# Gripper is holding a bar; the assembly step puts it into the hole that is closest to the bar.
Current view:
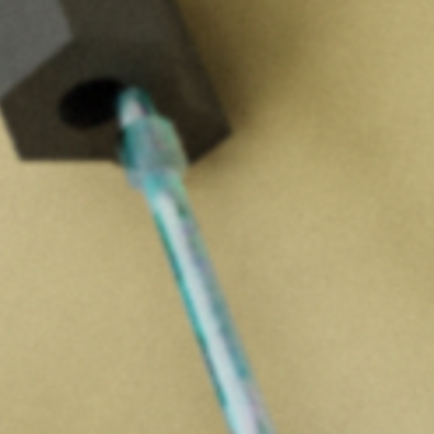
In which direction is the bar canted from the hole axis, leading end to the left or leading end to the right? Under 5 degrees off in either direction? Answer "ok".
ok
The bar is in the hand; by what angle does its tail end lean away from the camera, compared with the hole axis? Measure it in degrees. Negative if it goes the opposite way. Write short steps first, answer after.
If it were straight, the bar would be seen about 52° from end-on
It's seen about 46° from end-on
Its tail end leans 52 - 46 = 6° nearer to the camera, so its leading end points further from the camera
=> -6
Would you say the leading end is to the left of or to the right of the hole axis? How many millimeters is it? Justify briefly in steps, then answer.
Leading end at (130, 97), hole at (93, 103)
Gap along the axis ≈ 1.8 mm
Pushed straight in, it lands at (127, 90)
Its miss has a component of 36.0 px to the right
Scale that way ≈ 5.77 px/mm
Offset = 36.0 / 5.77 = 6.2 mm
=> 6.2 mm right
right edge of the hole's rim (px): (129, 90)
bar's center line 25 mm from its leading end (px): (168, 202)
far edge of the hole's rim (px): (102, 125)
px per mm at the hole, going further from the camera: 3.6
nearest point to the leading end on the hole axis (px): (96, 111)
